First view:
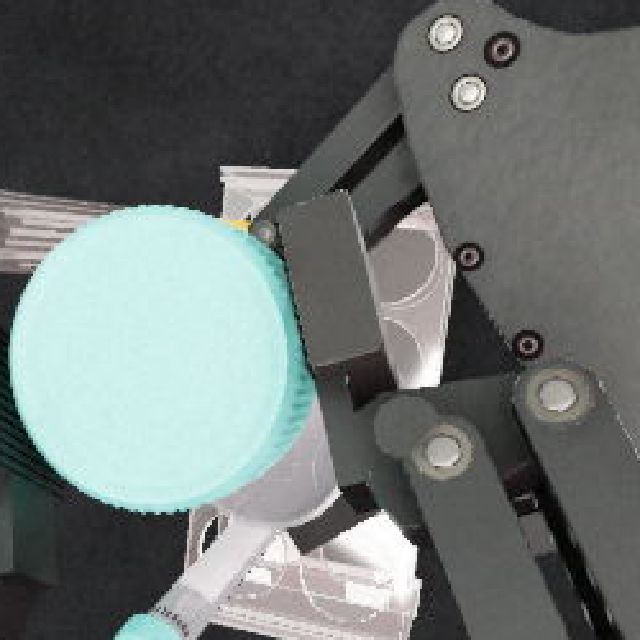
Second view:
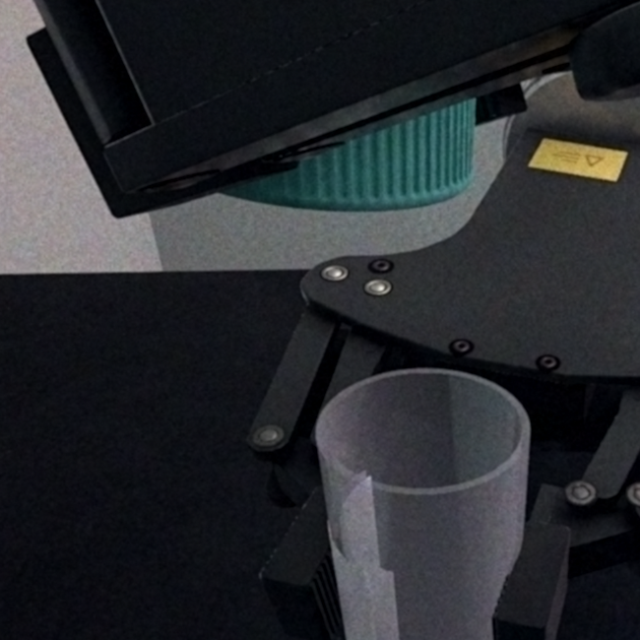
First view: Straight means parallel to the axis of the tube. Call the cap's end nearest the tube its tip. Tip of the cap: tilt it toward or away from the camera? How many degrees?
Toward, 4°
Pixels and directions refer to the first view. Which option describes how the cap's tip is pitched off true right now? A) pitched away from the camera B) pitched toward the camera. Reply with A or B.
A
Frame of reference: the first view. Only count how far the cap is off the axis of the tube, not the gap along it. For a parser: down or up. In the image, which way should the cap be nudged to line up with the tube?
down
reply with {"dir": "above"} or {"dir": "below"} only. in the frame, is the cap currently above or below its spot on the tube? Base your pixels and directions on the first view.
{"dir": "above"}
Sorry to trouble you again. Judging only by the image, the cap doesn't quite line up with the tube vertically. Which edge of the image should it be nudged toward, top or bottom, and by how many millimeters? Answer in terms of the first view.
Bottom, 14.2 mm
